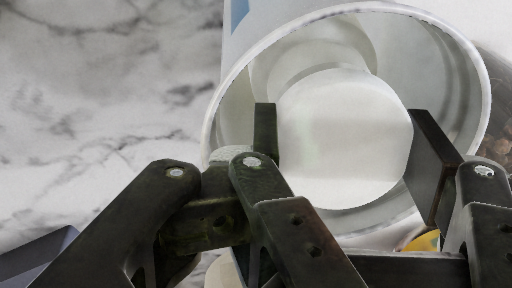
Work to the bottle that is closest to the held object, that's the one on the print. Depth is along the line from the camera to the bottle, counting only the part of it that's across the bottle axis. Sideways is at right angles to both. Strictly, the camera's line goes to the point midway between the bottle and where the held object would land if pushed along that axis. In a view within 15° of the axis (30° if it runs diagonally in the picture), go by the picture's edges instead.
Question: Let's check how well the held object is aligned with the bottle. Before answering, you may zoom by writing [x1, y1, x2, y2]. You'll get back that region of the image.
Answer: [210, 30, 460, 280]
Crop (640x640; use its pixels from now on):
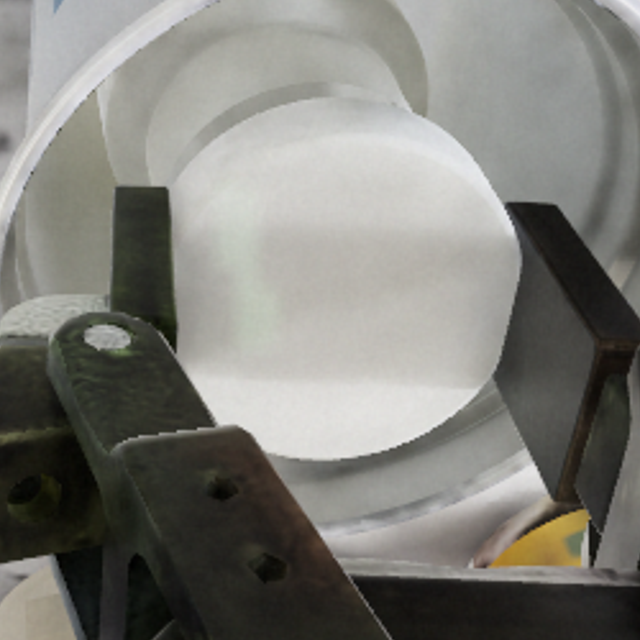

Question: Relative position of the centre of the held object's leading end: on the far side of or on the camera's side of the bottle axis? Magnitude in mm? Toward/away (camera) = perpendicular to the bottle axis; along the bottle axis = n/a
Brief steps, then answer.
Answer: Leading end at (322, 263), bottle at (298, 205)
Gap along the axis ≈ 17.5 mm
Pushed straight on, it lands at (294, 189)
Its miss has a component of 15.8 px towards the camera
Scale that way ≈ 5.49 px/mm
Offset = 15.8 / 5.49 = 2.9 mm
So: Camera's side, 2.9 mm

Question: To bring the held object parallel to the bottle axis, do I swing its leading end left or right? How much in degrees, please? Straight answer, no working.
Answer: Left, 1°

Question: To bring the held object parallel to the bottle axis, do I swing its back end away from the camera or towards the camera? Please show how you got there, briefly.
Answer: If it were straight, the held object would be seen about 40° from end-on
It's seen about 28° from end-on
Its back end leans 40 - 28 = 12° towards the camera, so its leading end points away from the camera
So: Away
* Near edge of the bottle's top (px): (256, 93)
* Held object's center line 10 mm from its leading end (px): (335, 298)
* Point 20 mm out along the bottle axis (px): (329, 290)
